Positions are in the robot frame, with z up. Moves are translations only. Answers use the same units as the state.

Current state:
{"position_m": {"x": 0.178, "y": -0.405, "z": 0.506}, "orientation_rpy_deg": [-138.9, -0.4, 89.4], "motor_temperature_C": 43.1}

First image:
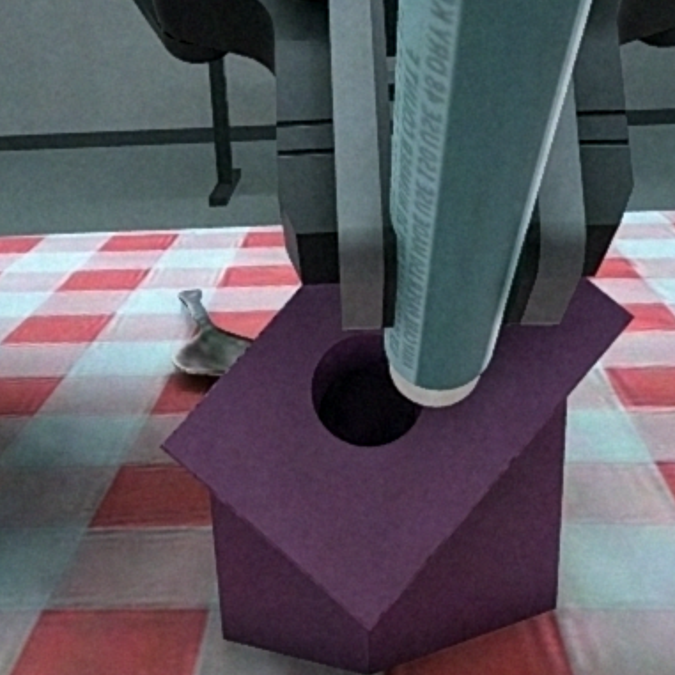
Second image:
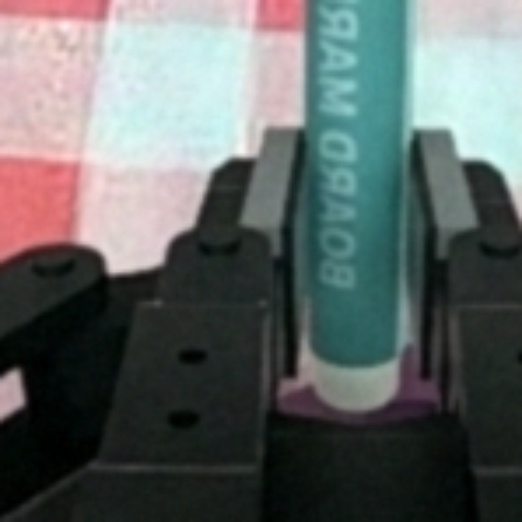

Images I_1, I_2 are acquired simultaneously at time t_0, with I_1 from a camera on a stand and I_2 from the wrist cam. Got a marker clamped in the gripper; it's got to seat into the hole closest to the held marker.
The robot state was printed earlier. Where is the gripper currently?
{"x": 0.178, "y": -0.405, "z": 0.506}
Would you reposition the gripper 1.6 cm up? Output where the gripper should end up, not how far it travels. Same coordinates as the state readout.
{"x": 0.178, "y": -0.405, "z": 0.522}
